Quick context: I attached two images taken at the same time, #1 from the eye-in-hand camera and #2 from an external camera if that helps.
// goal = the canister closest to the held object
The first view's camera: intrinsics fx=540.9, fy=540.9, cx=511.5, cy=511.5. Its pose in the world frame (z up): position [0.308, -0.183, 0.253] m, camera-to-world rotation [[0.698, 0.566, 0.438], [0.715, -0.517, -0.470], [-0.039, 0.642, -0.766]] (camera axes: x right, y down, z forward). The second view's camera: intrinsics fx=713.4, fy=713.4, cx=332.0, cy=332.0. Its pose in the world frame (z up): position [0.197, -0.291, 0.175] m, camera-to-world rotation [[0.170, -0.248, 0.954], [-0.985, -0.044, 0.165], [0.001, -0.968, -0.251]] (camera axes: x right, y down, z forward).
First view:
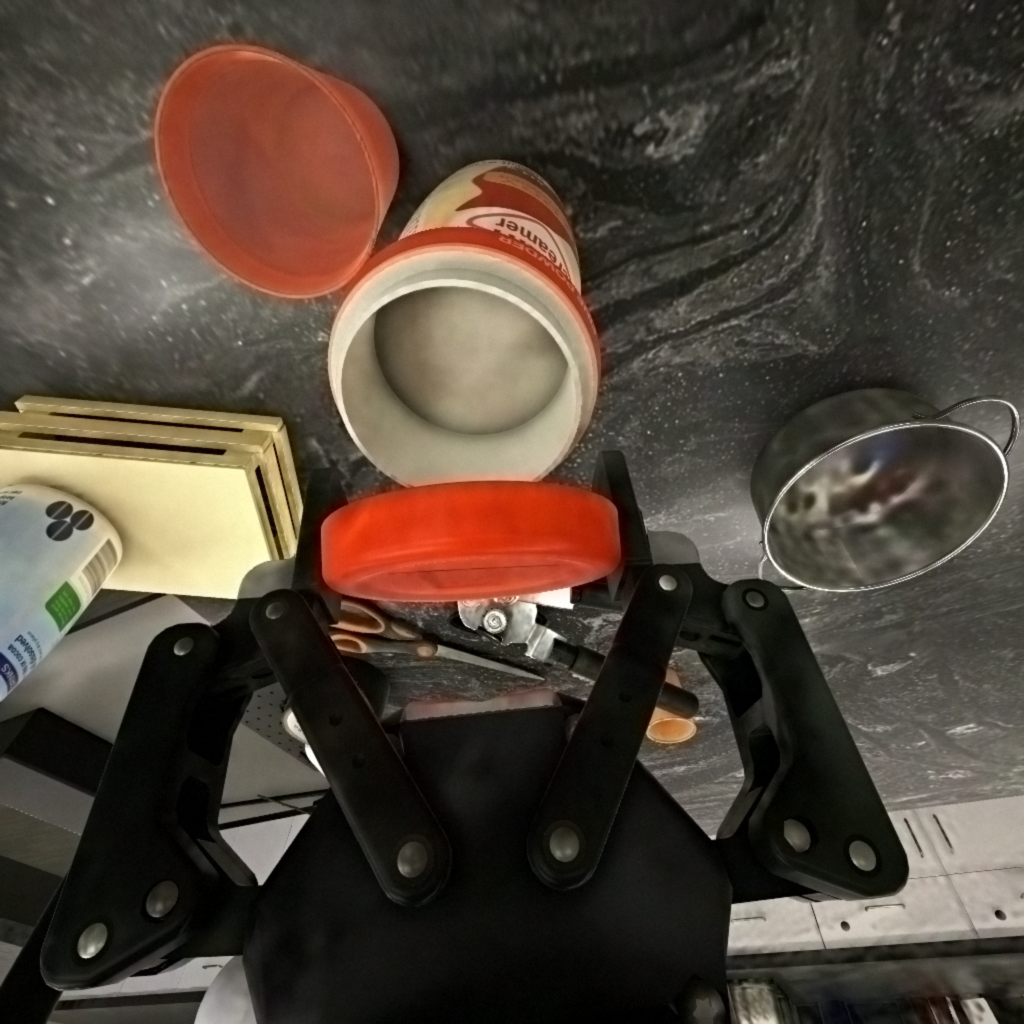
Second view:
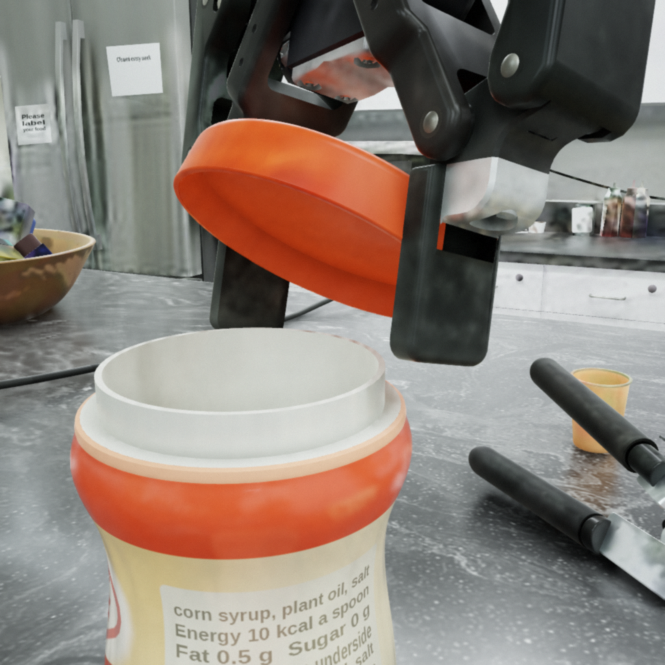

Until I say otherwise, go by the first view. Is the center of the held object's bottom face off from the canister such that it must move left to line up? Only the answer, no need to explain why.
yes
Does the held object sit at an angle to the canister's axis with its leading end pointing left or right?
left
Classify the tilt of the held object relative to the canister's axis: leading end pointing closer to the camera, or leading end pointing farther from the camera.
closer
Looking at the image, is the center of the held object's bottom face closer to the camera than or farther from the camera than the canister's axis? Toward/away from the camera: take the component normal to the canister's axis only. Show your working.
The first view: leading end at (473, 528), canister at (458, 406)
The second view: leading end at (315, 255), canister at (243, 362)
Let g be the gap along the axis, d the offset away from the first view's camera, and s the offset to the right in the first view
s ≈ 9.2 mm
In the first view it looks 29.1 mm out along the axis: 0.5 g + 0.86 d - 0.06 s = 29.1
In the second view it looks 25.1 mm out along the axis: 0.96 g + 0.08 d + 0.28 s = 25.1
Solving: g = 21.6 mm, d = 21.9 mm
So: farther
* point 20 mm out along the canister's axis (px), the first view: (449, 449)
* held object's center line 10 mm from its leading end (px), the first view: (475, 566)
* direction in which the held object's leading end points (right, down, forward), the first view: [-0.07, -0.96, 0.27]
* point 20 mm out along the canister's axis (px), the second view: (240, 274)
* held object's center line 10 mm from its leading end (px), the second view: (331, 219)
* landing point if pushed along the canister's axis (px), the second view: (315, 342)
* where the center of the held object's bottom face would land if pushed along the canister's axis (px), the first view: (480, 478)
